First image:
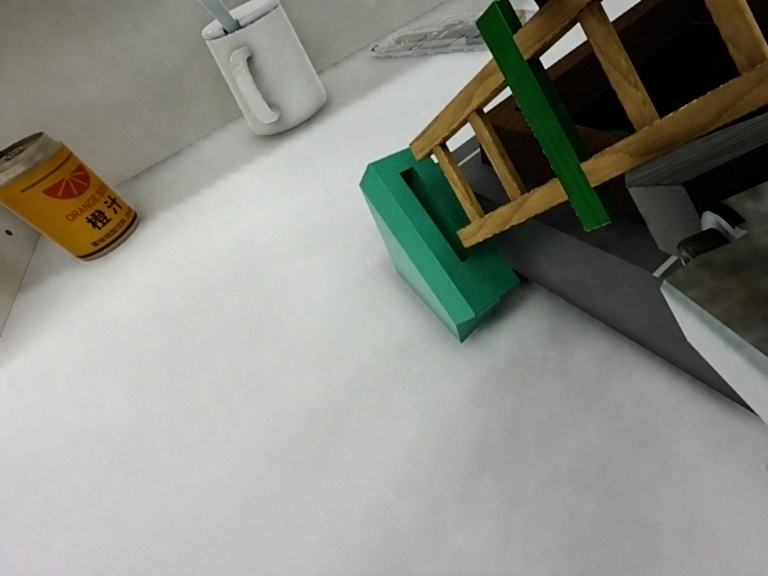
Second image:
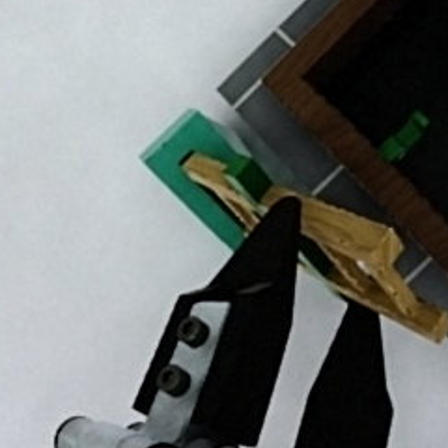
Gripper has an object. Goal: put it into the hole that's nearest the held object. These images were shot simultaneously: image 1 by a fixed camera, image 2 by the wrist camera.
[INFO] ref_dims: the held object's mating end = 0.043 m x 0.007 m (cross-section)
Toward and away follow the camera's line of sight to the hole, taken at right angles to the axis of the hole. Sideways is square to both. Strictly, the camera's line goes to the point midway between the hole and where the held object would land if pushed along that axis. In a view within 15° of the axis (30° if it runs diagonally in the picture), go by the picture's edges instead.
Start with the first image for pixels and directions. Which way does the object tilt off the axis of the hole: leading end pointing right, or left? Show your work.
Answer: Leading end at [442, 194]
50 mm back along its center line: [565, 106]
If it were straight, that would be at [536, 85]
The difference has a component of 35.8 px right
At about 4.0 px/mm, that's 35.8 / 4.0 = 9.0 mm
Its tail end leans asin(9.0 / 50) = 10° that way, so its leading end points left
=> left
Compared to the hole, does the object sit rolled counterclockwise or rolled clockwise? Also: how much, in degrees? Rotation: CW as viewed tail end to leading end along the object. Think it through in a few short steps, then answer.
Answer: Across its leading end, its midline runs from [414, 143] to [470, 245]
Matched to the hole, that would run from [414, 143] to [470, 245]
So it's rolled about 0°
=> 0°
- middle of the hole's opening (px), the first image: [437, 213]
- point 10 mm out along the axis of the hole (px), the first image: [449, 200]
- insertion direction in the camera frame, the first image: [-0.32, 0.31, 0.90]
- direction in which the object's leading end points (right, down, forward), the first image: [-0.48, 0.23, 0.84]
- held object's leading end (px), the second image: [224, 199]
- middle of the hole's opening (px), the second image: [223, 195]
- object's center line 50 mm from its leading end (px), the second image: [310, 242]
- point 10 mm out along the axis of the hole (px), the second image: [231, 202]
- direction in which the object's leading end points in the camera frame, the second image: [-0.52, -0.09, 0.85]
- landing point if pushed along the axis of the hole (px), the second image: [216, 192]
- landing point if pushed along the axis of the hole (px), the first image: [430, 208]
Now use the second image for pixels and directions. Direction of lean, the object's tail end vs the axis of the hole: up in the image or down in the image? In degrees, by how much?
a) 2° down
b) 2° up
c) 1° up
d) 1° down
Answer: a
